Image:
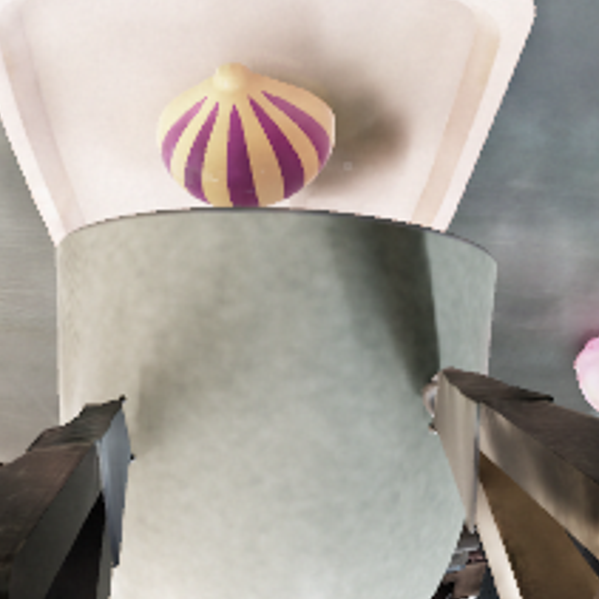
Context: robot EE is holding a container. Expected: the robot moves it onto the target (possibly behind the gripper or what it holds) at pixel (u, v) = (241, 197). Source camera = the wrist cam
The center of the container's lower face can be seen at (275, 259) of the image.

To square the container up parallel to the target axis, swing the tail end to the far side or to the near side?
Near side
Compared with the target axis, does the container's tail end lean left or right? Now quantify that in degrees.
0°
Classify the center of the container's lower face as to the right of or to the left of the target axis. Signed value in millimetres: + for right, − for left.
10.8
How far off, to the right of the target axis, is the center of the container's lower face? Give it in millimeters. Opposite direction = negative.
10.8
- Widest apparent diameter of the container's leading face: 438 px
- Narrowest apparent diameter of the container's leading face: 87 px
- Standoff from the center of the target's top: 21.5 mm
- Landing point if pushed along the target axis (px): (277, 197)
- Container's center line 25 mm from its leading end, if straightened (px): (274, 339)
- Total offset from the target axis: 10.8 mm
